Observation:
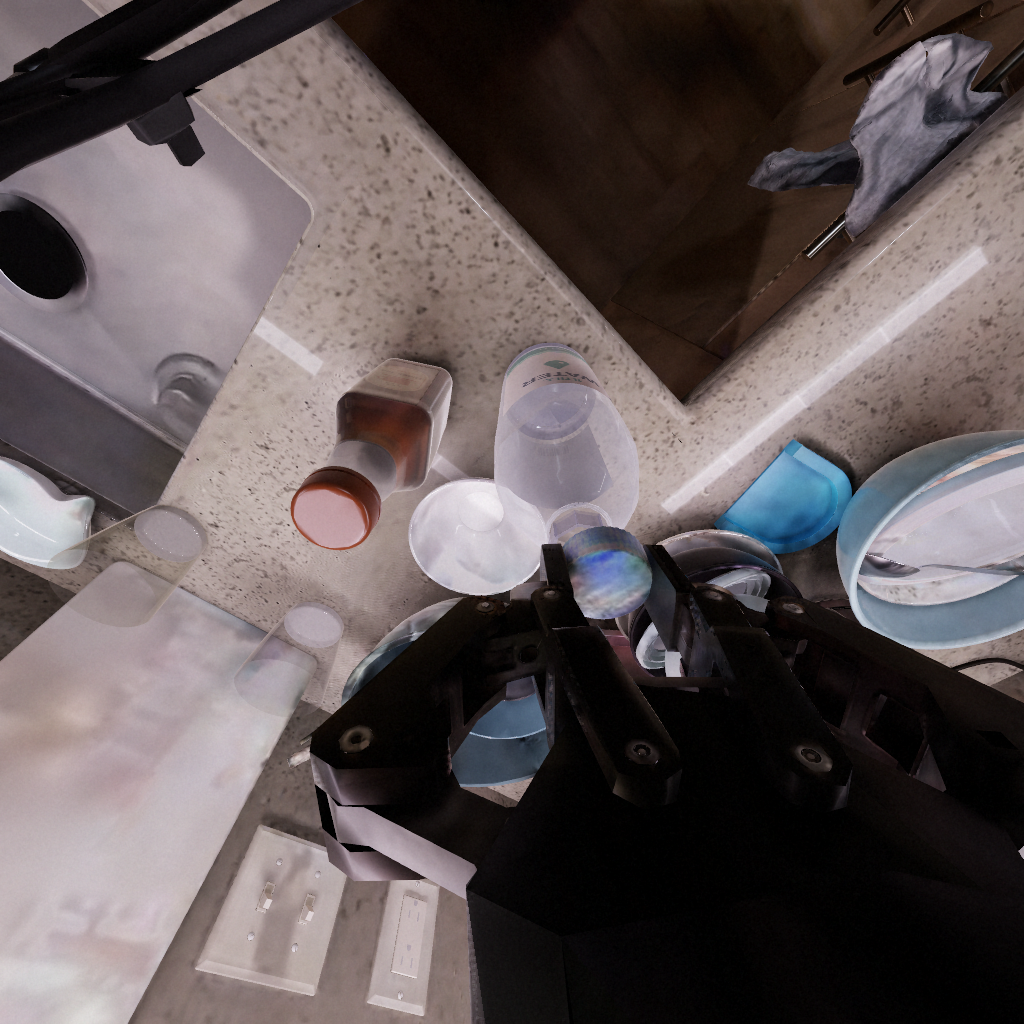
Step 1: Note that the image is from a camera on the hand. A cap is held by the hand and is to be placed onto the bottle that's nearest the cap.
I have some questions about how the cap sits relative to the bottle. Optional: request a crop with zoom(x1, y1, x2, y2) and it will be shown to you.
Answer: zoom(520, 460, 690, 630)
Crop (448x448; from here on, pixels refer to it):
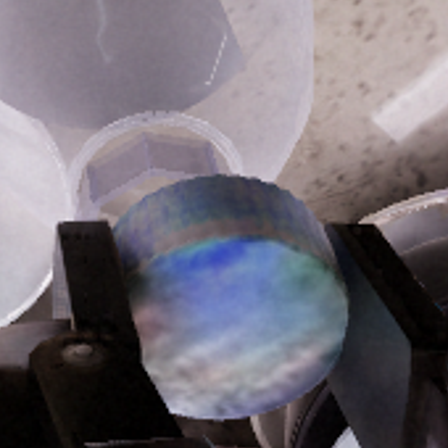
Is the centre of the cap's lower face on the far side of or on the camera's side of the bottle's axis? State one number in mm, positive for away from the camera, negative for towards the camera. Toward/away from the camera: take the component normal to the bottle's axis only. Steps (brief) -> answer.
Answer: Leading end at (211, 268), bottle at (166, 241)
Gap along the axis ≈ 14.0 mm
Pushed straight on, it lands at (196, 213)
Its miss has a component of 20.7 px towards the camera
Scale that way ≈ 5.29 px/mm
Offset = 20.7 / 5.29 = 3.9 mm
Final answer: -3.9
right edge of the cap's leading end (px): (328, 243)
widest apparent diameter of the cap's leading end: 234 px
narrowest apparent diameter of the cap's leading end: 180 px
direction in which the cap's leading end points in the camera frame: [0.01, -0.52, 0.85]
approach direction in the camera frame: [0.01, -0.51, 0.86]
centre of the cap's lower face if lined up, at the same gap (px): (178, 298)
